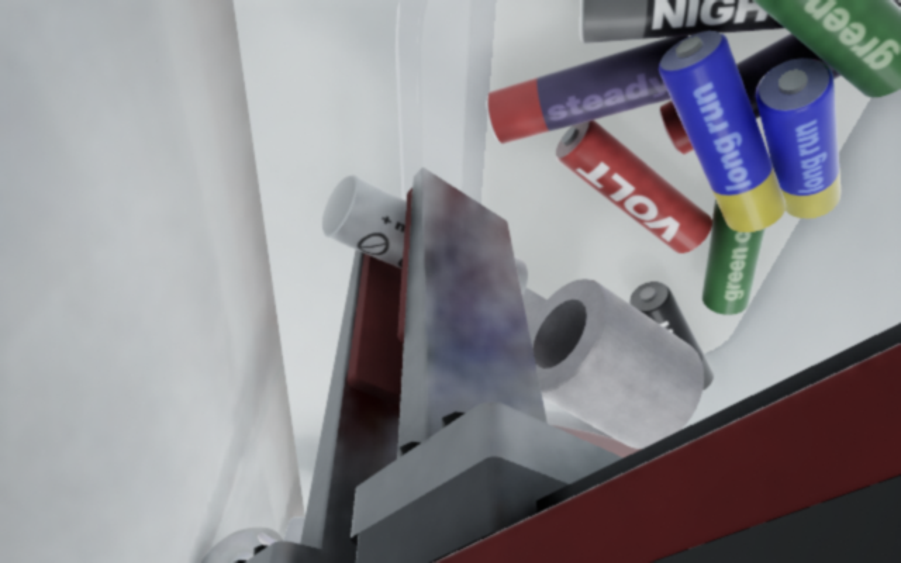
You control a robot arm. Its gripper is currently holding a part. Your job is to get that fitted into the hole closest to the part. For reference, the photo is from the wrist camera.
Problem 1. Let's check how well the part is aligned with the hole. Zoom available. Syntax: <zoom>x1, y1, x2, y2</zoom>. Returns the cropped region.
<zoom>320, 110, 650, 440</zoom>
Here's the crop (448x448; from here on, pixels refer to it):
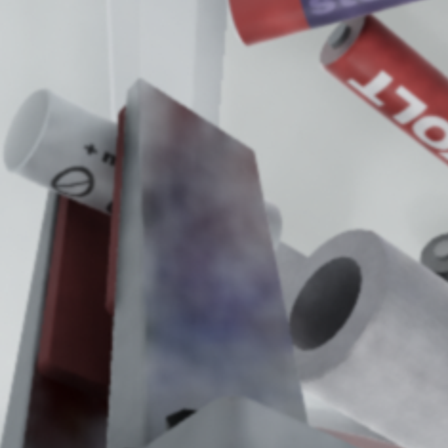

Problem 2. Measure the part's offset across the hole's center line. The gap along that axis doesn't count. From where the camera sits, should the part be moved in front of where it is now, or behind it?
in front

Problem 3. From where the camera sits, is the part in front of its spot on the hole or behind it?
behind

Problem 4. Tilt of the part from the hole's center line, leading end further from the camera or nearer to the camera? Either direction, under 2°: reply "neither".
Further

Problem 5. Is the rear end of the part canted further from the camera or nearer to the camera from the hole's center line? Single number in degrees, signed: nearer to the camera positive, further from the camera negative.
13

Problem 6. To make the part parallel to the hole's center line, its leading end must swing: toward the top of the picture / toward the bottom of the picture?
Down

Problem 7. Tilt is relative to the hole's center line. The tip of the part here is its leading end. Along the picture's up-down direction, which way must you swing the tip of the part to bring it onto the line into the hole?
Downward
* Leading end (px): x=263, y=239
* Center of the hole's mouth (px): x=323, y=302
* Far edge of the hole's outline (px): x=301, y=288
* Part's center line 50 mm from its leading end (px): x=24, y=128
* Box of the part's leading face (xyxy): [240, 207, 288, 272]
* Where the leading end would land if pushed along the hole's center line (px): x=329, y=281
